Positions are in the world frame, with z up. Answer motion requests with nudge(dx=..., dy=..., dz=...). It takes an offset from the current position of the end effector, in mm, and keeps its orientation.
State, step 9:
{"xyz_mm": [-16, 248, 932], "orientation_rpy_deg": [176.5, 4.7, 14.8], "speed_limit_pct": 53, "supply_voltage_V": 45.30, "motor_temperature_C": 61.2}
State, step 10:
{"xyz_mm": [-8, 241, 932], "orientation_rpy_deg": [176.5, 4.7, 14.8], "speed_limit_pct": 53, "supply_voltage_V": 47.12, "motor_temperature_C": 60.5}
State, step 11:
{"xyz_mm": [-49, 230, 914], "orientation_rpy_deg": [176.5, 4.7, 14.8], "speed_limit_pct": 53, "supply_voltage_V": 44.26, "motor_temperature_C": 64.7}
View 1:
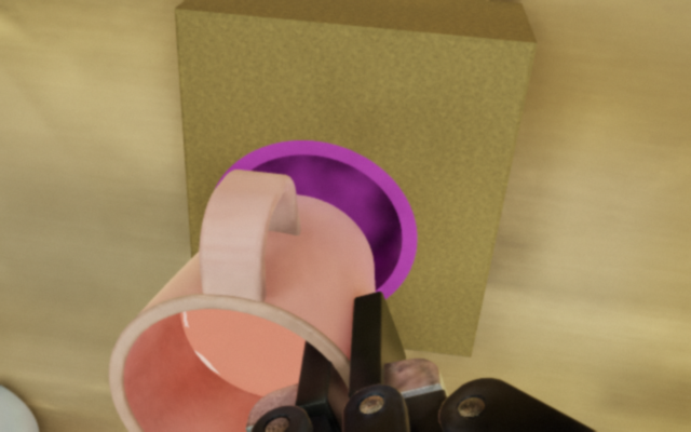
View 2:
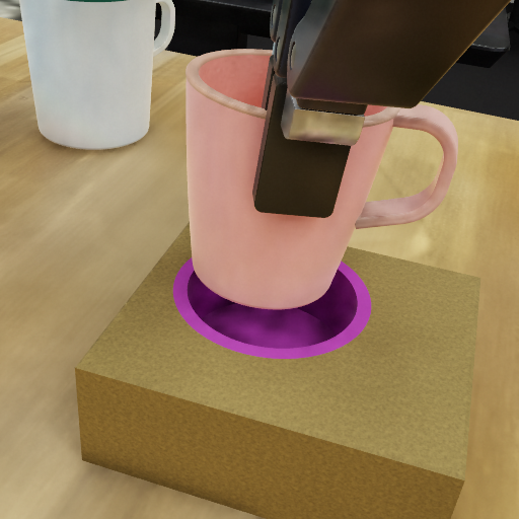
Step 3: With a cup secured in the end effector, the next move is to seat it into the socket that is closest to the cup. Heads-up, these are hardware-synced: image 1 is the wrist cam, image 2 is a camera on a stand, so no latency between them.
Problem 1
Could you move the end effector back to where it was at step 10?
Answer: nudge(dx=41, dy=11, dz=18)

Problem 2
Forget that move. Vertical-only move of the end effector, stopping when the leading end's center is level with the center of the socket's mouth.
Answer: nudge(dx=0, dy=0, dz=-6)
